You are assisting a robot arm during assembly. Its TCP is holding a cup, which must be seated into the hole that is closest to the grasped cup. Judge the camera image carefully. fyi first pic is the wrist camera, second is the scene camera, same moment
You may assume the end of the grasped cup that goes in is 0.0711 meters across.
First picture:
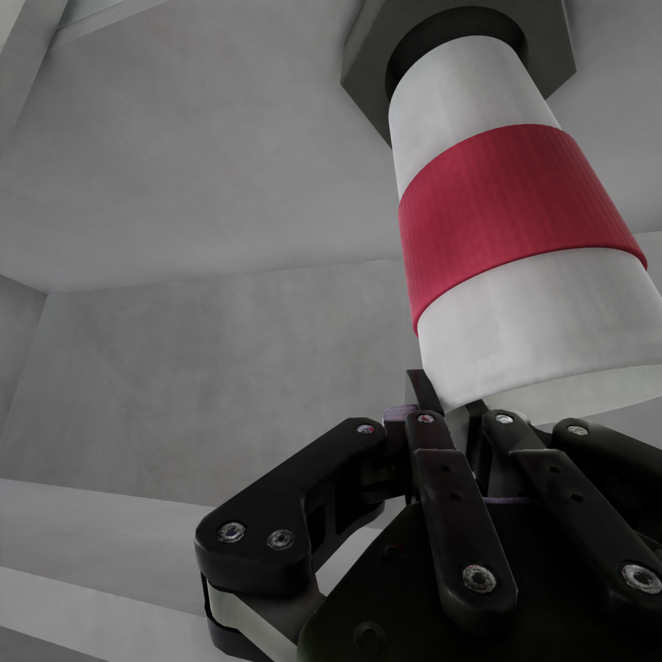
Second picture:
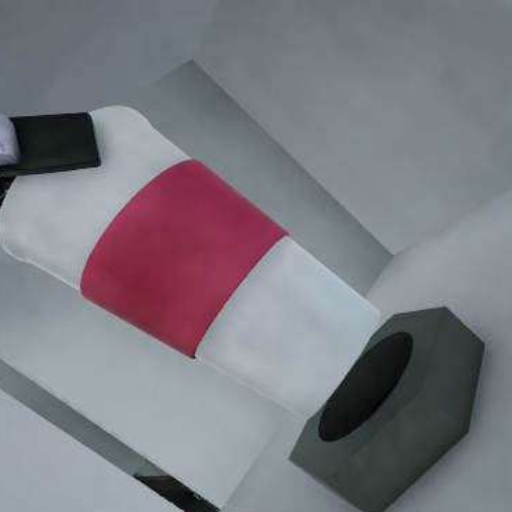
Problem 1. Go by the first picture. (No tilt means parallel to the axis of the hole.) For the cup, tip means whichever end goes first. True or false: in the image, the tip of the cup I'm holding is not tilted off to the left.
False
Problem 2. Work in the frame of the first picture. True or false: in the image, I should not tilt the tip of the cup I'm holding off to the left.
True
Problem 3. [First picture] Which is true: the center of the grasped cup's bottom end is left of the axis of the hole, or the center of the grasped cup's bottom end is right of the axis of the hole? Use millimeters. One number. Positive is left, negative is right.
0.6
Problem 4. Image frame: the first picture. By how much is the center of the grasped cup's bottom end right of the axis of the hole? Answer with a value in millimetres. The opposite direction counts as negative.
-0.6
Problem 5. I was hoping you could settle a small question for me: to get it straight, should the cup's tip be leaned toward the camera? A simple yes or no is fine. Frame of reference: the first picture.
Yes
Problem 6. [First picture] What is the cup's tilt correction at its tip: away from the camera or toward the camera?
The tip needs 2° toward the camera.
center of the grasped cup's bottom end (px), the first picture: (452, 103)
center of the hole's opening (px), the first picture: (453, 78)
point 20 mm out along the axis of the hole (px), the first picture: (454, 107)
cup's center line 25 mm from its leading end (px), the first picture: (464, 137)
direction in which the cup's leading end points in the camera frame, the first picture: [-0.11, -0.91, 0.41]
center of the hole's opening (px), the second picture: (364, 383)
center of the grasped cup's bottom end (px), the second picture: (344, 364)
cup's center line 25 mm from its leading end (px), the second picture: (305, 337)
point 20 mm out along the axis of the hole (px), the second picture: (337, 360)
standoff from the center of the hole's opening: 16.1 mm
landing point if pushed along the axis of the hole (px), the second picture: (365, 382)
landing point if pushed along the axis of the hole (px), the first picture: (452, 80)
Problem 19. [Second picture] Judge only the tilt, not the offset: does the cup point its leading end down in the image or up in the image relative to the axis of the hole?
up
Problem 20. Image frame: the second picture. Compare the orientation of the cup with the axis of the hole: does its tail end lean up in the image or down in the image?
down
